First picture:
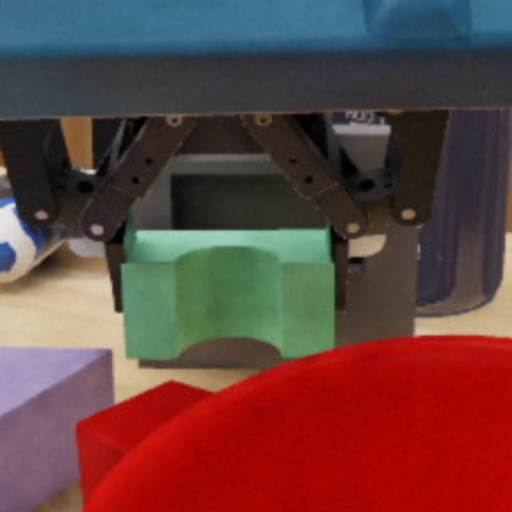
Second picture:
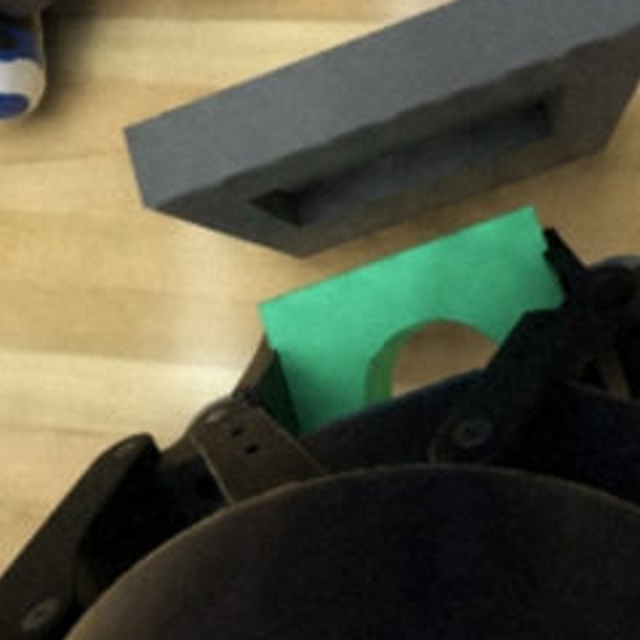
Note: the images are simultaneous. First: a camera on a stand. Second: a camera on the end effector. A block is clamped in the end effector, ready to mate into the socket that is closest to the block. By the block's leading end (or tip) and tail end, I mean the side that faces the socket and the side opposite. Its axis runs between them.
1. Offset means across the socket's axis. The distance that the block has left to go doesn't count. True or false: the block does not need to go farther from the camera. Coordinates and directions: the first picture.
True
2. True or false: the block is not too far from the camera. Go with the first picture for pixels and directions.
False
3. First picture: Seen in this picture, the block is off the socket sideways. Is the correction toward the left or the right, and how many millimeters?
Toward the right, 10.8 mm
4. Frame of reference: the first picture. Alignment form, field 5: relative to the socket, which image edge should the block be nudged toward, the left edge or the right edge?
Right edge
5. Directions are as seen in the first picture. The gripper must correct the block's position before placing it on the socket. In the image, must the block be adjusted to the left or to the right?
To the right
